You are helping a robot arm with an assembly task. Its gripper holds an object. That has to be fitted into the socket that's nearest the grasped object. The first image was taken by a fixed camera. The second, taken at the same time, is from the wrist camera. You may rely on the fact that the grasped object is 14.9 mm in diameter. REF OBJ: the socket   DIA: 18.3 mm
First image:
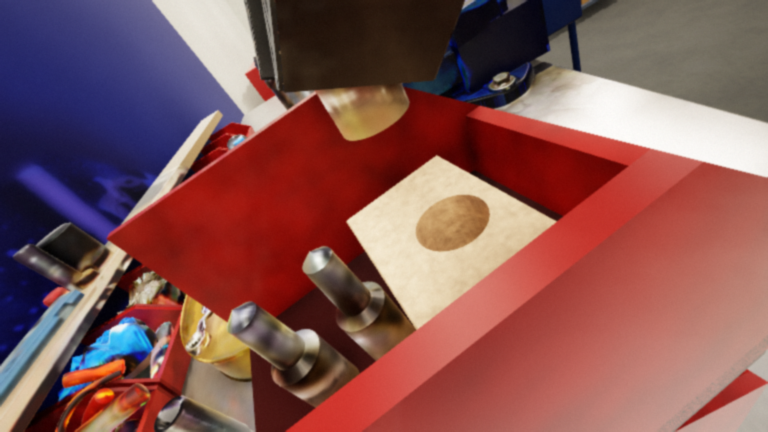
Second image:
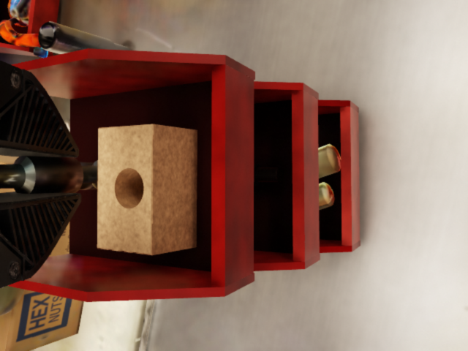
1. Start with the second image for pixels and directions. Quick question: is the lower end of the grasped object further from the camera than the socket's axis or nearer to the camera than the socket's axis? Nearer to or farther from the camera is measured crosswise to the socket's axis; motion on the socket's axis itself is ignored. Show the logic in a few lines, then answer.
The second image: leading end at [71, 175], socket at [128, 188]
The first image: leading end at [375, 117], socket at [450, 221]
Let g be the gap along the axis, d the offset away from the second image's camera, and s the offset downward in the second image
s ≈ -5.7 mm
In the second image it looks 22.9 mm out along the axis: 0.71 g + 0.7 d + 0.01 s = 22.9
In the first image it looks -4.2 mm across the axis (right is positive): -0.95 d + 0.3 s = -4.2
Solving: g = 29.7 mm, d = 2.6 mm
Answer: further

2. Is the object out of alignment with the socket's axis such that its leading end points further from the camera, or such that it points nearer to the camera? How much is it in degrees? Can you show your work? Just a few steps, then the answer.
If it were straight, the object would be seen about 51° from end-on
It's seen about 51° from end-on
Its rear end leans 51 - 51 = 0°
Answer: 0 degrees
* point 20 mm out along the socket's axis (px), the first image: [418, 155]
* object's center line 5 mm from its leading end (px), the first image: [363, 95]
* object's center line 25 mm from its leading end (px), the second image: [14, 176]
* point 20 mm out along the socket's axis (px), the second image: [94, 189]
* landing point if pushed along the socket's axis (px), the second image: [124, 175]
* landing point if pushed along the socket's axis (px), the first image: [430, 217]
